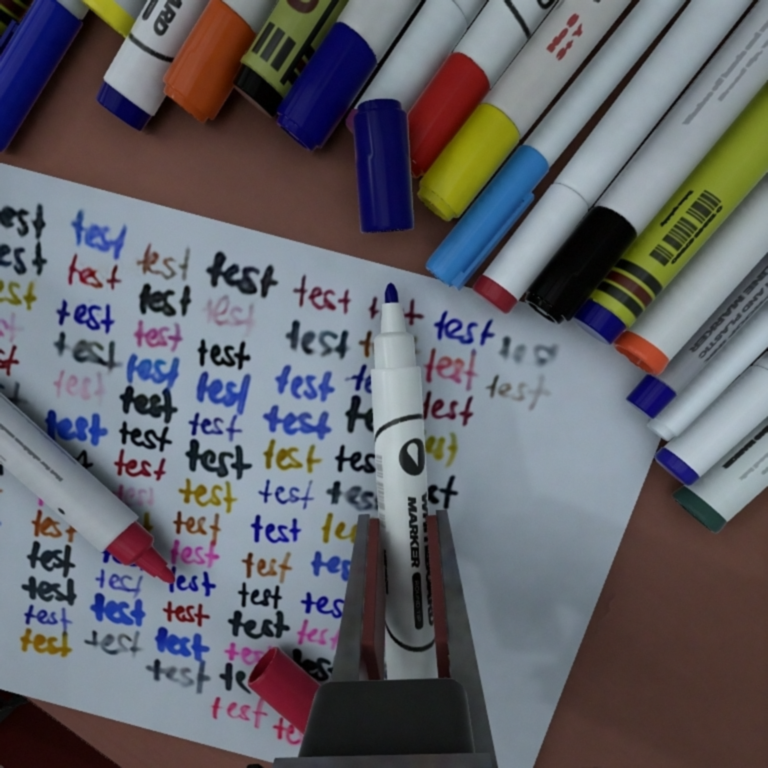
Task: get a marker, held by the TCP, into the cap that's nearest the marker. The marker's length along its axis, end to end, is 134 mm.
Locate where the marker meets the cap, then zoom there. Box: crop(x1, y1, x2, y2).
crop(300, 190, 500, 390)
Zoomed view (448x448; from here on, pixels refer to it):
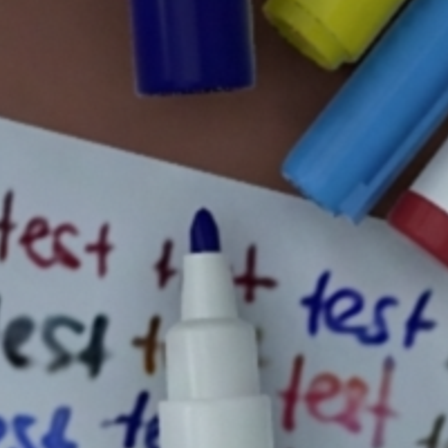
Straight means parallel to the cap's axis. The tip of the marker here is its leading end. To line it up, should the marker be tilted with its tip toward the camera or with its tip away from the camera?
Tilt it 14° with its tip toward the camera.
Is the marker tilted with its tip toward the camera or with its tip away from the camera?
It's tilted 14° with its tip away from the camera.
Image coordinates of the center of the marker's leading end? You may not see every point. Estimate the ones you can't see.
(203, 206)
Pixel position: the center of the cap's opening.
(195, 92)
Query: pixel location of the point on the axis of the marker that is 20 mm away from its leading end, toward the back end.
(210, 349)
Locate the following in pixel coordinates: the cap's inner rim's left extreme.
(145, 95)
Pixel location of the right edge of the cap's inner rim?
(245, 88)
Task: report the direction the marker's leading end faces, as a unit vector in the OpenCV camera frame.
[-0.06, -1.00, -0.03]
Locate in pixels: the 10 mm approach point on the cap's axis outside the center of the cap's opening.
(200, 167)
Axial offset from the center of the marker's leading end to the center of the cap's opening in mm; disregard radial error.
15 mm
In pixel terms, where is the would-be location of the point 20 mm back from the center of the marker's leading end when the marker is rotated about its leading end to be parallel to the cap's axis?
(211, 346)
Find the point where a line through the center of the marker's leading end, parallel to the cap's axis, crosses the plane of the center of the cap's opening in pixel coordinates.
(195, 92)
